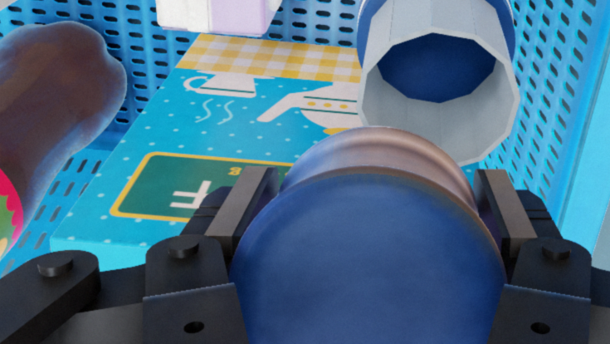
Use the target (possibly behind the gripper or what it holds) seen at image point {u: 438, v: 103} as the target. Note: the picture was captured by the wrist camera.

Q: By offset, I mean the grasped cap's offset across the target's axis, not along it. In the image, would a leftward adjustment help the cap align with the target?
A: No
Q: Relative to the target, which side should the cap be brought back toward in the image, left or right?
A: Right
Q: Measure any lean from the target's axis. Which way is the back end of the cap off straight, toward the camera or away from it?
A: Toward the camera, by 17°.
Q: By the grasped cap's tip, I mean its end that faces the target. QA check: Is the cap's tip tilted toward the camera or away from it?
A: The tip is tilted 17° away from the camera.
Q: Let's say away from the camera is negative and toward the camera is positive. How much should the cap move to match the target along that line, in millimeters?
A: +18.7 mm
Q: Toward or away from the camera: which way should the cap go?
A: Toward the camera
